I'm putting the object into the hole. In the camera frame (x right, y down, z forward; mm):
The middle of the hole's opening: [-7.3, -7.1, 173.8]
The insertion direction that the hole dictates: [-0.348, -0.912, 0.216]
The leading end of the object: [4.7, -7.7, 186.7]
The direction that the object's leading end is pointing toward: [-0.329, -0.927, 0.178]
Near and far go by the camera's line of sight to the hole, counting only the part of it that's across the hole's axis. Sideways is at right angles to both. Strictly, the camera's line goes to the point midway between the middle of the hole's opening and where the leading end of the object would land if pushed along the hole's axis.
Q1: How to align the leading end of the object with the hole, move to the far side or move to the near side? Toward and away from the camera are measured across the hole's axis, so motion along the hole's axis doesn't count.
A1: Near side
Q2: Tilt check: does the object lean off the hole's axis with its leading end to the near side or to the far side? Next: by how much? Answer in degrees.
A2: 2° to the near side
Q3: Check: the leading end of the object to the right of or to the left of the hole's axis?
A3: Right
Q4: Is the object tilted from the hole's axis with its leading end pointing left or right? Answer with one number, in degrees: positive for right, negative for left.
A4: 1
